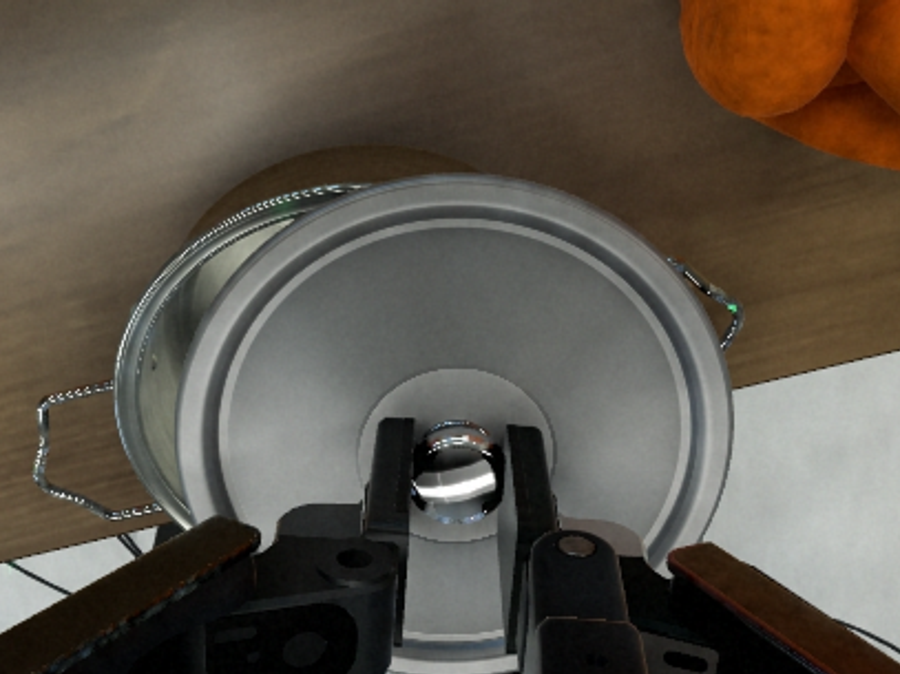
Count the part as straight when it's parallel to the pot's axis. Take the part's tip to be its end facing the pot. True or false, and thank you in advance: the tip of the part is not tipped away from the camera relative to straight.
False
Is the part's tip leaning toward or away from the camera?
It's leaning away from the camera.
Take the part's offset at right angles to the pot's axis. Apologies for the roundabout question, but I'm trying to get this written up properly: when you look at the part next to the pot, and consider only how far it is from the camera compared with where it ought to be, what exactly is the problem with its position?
It's too close to the camera
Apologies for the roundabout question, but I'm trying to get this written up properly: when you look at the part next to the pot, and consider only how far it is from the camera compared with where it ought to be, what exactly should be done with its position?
Move it farther from the camera
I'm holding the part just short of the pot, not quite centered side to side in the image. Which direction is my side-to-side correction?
Leftward.
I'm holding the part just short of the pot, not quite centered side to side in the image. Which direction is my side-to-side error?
Rightward.
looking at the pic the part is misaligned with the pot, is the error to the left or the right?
to the right
